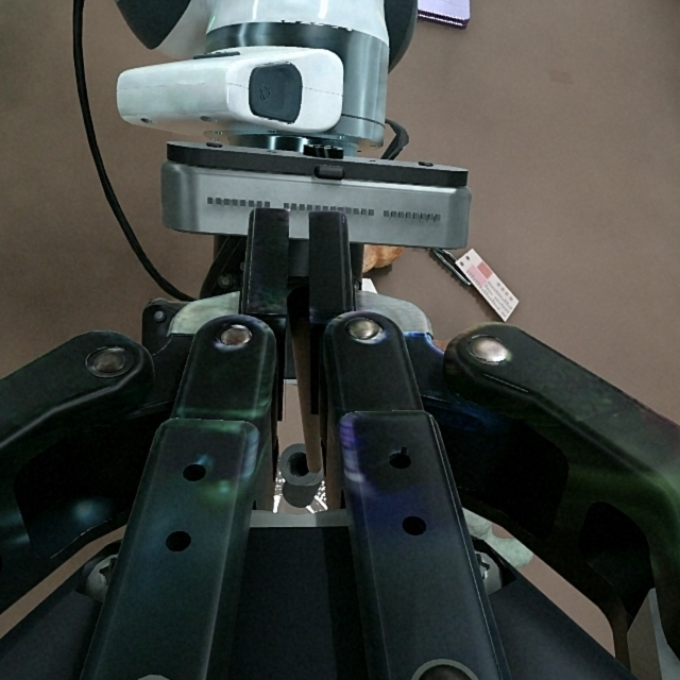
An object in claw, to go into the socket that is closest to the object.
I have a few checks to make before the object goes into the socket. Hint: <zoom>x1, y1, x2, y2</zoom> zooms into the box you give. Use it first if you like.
<zoom>290, 410, 410, 530</zoom>
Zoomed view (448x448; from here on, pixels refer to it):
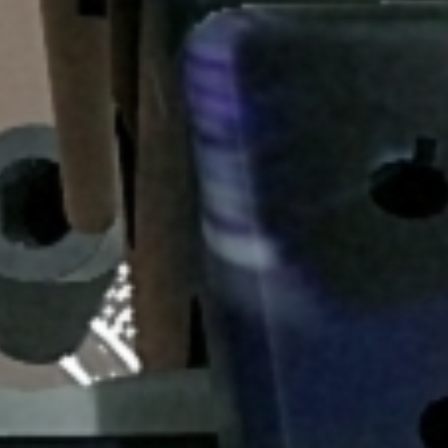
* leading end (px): [92, 208]
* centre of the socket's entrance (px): [33, 202]
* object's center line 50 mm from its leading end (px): [86, 124]
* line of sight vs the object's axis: 9 degrees
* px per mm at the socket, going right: 8.3
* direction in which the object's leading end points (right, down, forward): [-0.02, 0.31, 0.95]
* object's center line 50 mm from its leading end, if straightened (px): [39, 195]
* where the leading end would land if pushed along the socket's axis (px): [116, 214]
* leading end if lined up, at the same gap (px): [2, 195]
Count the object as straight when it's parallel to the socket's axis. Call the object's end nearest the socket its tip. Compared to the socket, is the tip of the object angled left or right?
Left.
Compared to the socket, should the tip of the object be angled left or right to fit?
Right.
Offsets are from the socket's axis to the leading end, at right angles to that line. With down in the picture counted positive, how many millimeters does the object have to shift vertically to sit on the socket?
-1.5 mm
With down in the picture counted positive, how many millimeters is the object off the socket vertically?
1.5 mm
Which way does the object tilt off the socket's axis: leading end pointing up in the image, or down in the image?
down
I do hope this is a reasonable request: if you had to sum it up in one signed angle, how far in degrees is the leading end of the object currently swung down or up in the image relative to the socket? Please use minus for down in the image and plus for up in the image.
-7°
